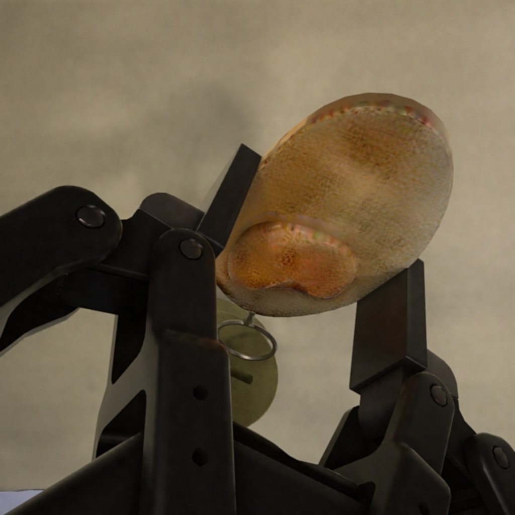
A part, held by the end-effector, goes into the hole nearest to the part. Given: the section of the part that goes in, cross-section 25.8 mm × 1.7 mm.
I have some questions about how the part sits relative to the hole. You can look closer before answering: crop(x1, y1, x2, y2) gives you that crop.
crop(180, 220, 390, 430)
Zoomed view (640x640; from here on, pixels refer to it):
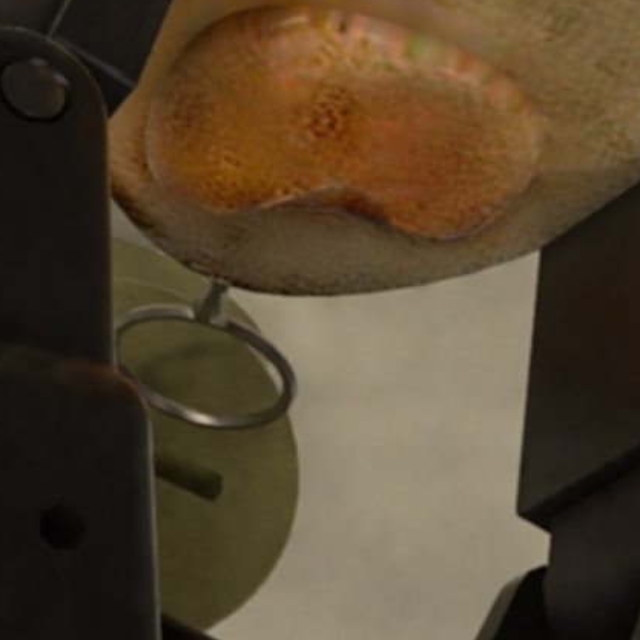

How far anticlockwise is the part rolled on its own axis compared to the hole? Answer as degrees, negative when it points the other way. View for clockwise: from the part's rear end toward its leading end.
0

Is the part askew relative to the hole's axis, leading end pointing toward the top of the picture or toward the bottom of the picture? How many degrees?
down, 3°

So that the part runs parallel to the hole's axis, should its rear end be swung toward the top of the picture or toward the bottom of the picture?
down

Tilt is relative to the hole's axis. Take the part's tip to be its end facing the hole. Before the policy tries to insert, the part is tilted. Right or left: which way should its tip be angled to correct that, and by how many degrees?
Right, 3 degrees

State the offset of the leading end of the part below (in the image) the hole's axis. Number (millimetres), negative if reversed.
-5.5

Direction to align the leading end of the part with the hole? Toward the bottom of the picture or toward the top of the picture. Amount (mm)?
down, 5.5 mm
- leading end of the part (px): [161, 408]
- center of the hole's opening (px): [128, 447]
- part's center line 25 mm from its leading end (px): [239, 329]
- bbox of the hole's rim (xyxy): [26, 389, 226, 505]
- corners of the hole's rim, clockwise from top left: [38, 389], [226, 477], [217, 505], [26, 416]
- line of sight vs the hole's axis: 27°
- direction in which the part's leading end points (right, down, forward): [-0.42, 0.54, 0.73]
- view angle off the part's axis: 32°
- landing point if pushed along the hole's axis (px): [158, 412]
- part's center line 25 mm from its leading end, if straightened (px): [229, 336]
